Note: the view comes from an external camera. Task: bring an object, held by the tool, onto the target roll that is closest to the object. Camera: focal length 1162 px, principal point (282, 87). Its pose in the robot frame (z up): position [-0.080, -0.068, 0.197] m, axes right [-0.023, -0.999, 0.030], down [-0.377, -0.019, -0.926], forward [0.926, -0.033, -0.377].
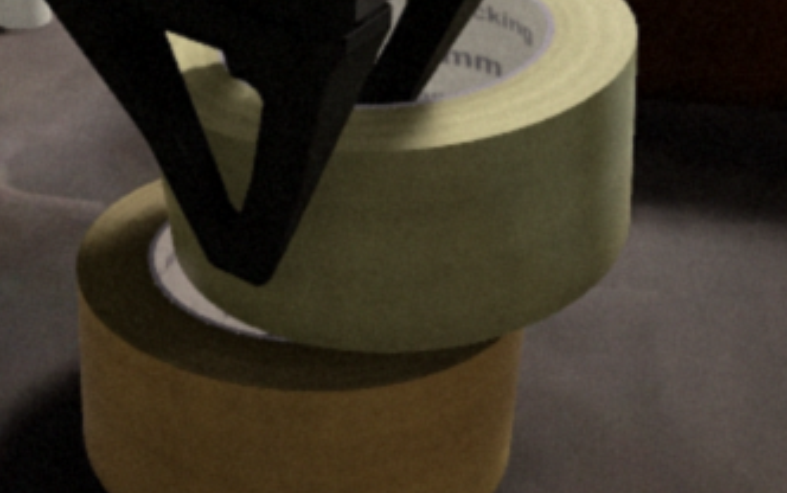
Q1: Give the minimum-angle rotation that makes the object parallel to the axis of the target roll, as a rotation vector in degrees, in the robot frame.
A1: [8, 5, 0]
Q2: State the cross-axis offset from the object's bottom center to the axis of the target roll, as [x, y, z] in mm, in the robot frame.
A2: [-2.7, 22.8, 0.0]
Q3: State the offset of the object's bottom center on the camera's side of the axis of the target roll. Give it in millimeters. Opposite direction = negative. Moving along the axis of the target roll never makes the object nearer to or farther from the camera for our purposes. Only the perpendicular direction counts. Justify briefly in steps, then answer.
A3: Bottom at (395, 204), target roll at (302, 253)
Gap along the axis ≈ 12.8 mm
Pushed straight on, it lands at (392, 248)
Its miss has a component of 10.1 px further from the camera
Scale that way ≈ 2.0 px/mm
Offset = 10.1 / 2.0 = 5.0 mm
=> -5.0
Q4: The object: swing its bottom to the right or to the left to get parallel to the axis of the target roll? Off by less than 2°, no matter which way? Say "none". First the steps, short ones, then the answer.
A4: Bottom at (395, 204)
30 mm back along its center line: (388, 97)
If it were straight, that would be at (403, 92)
The difference has a component of 15.6 px to the left
At about 4.21 px/mm, that's 15.6 / 4.21 = 3.7 mm
Its tail end leans asin(3.7 / 30) = 7° that way, so its bottom points to the right
=> Left
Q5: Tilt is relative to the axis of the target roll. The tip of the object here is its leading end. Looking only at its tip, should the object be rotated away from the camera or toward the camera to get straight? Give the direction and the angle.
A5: Toward the camera, 5°
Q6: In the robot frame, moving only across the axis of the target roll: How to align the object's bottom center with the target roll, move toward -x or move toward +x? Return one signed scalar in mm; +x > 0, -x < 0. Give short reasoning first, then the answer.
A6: Move to the right ≈ -22.4 mm, along [-0.10, -0.99, 0.00]
Move further from the camera ≈ -5.0 mm, along [0.99, -0.10, 0.00]
x: -22.4 × -0.1 + -5.0 × 0.99 = -2.7 mm
=> -2.7
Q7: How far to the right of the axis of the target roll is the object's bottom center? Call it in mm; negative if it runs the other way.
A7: 22.4
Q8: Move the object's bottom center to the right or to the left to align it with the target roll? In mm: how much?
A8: Left, 22.4 mm
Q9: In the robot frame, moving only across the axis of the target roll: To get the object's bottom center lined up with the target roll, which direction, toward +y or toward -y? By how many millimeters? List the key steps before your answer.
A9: Move to the right ≈ -22.4 mm, along [-0.10, -0.99, 0.00]
Move further from the camera ≈ -5.0 mm, along [0.99, -0.10, 0.00]
y: -22.4 × -0.99 + -5.0 × -0.1 = 22.7 mm
=> +y, 22.7 mm
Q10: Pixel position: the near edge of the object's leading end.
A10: (399, 352)
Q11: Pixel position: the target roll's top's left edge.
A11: (81, 238)
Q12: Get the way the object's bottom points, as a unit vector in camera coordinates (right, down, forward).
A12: [0.10, 0.89, 0.45]
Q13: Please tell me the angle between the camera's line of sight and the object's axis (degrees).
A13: 57°
